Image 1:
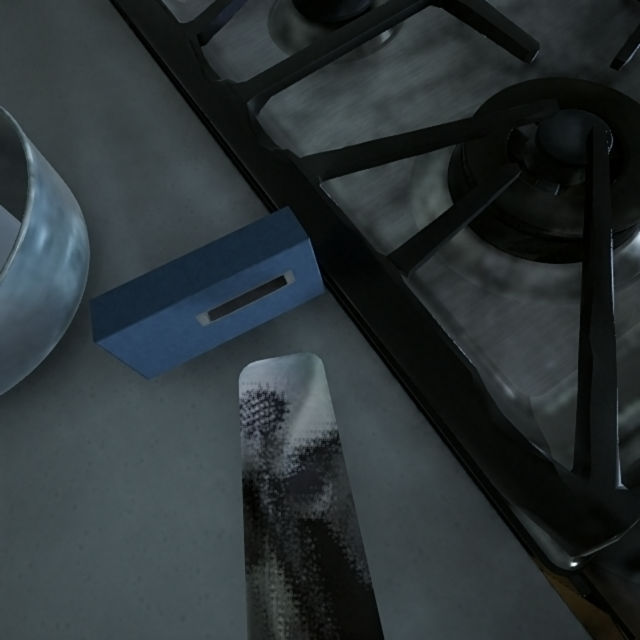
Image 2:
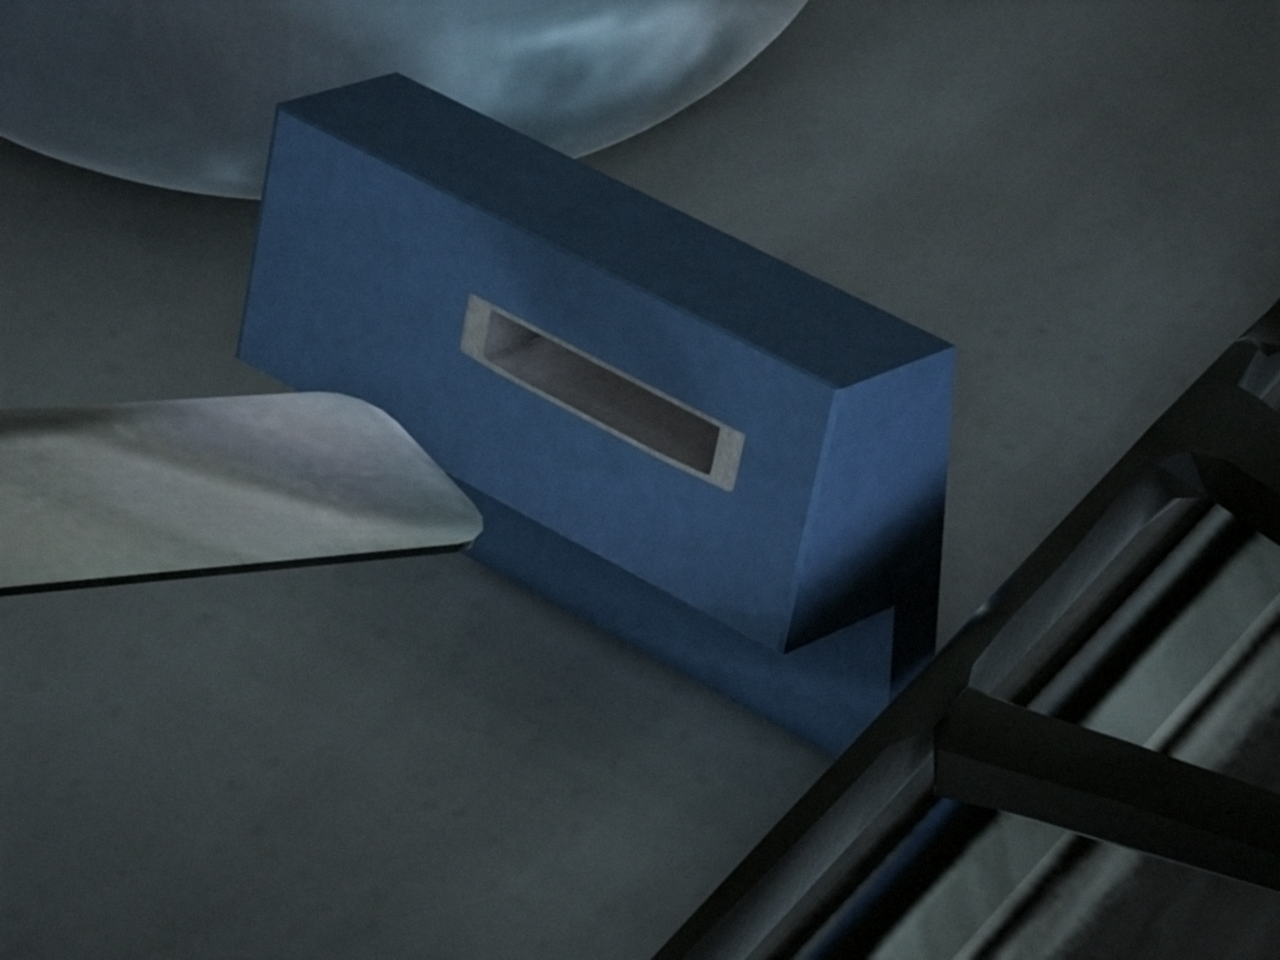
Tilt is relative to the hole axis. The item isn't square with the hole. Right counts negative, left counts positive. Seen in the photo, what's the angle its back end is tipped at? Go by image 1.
14.1°
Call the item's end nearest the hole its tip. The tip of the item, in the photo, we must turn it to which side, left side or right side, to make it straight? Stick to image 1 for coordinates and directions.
left
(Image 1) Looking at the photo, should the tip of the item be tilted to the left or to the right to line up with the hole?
To the left.
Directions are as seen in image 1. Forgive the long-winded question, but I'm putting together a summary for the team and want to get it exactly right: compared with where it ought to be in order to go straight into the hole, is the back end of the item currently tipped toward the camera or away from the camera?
Toward
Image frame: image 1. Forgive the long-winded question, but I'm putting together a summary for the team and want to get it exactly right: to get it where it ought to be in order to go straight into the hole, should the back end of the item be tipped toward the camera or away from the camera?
Away
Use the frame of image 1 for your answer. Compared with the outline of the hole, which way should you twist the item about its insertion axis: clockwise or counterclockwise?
Twist it counterclockwise.
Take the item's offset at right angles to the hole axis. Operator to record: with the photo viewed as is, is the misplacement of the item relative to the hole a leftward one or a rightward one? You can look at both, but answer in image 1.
Rightward
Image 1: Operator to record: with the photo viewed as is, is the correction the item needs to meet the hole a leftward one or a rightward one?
Leftward
